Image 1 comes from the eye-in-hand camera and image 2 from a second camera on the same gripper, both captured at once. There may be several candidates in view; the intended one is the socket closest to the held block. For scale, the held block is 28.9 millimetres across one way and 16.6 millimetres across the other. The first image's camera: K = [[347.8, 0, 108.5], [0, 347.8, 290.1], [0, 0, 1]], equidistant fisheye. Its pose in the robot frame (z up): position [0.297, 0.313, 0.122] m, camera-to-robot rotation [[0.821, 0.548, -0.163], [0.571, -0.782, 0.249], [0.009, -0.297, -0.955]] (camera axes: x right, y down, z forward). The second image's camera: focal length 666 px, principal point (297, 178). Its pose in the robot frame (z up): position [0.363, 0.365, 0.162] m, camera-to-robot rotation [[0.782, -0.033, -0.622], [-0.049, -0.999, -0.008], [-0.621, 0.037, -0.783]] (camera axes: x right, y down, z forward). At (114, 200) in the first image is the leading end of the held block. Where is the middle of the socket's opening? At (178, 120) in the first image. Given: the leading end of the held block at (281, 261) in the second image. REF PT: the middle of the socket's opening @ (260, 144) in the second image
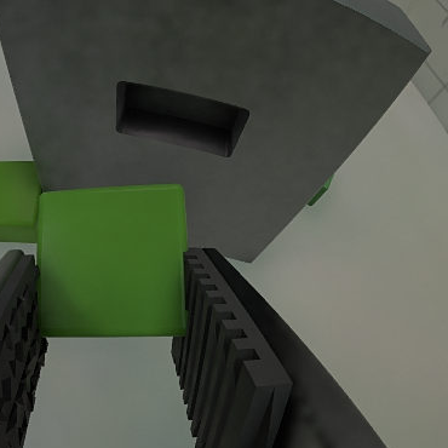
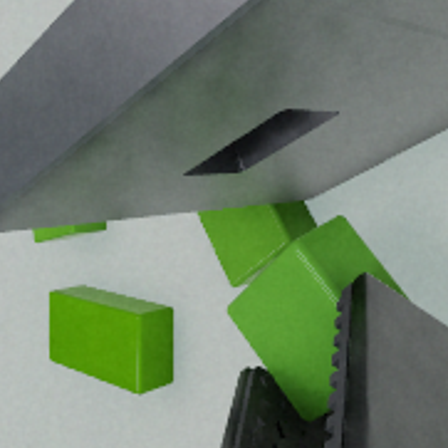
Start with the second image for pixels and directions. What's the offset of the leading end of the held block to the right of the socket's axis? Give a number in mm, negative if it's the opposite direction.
-3.6
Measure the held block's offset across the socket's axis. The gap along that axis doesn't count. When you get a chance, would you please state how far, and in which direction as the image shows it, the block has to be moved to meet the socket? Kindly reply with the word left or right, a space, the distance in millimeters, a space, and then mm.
right 3.6 mm
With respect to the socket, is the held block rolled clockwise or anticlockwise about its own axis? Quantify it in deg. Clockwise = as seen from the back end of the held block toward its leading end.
7° anticlockwise
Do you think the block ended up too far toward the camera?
No
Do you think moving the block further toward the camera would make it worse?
No
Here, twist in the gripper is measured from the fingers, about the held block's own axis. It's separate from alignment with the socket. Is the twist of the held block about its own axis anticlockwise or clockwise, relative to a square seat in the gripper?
anticlockwise
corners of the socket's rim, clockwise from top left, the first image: (116, 80), (251, 110), (229, 158), (115, 132)
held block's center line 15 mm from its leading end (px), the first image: (115, 268)
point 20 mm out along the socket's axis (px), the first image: (165, 187)
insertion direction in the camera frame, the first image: [0.24, -0.93, 0.29]
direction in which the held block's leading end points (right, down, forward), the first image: [-0.01, -0.99, 0.11]
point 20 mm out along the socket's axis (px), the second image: (293, 240)
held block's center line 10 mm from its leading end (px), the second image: (310, 301)
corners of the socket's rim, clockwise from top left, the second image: (180, 175), (284, 108), (342, 112), (241, 172)
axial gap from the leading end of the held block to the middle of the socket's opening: 21.7 mm
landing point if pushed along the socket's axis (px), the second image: (248, 164)
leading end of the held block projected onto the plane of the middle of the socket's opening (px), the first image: (134, 129)
